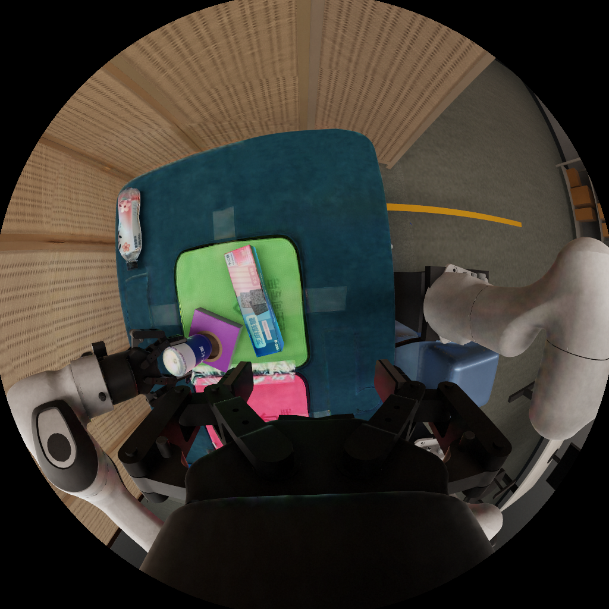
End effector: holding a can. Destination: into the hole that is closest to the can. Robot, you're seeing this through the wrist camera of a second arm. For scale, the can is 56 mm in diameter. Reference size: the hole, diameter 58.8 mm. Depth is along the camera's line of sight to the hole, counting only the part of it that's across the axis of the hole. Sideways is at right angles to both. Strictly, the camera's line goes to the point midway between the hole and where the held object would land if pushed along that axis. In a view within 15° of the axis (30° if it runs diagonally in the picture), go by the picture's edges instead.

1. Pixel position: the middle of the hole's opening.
(207,346)
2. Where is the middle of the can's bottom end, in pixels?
(202,345)
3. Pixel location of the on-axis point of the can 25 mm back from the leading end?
(195,349)
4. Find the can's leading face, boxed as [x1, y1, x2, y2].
[193, 334, 212, 356]
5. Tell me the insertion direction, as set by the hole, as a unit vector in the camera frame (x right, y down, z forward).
[0.00, -0.15, 0.99]
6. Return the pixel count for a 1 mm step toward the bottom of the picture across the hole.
0.5
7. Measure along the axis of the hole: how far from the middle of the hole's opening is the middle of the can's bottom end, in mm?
Can't tell exactly from this far: probably 0 to 17 mm. A closer look would settle it.
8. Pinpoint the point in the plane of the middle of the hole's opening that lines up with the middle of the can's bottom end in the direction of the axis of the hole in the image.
(204,344)
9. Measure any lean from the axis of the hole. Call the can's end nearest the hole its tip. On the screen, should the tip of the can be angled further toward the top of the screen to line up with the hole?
Yes
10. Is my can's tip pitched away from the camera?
No.
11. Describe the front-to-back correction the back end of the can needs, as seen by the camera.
Leaning toward the camera
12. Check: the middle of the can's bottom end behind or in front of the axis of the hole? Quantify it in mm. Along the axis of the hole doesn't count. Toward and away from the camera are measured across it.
Can't tell exactly from this view: probably between 6.0 mm in front and 5.0 mm behind. I'd look again from closer, or from another side.
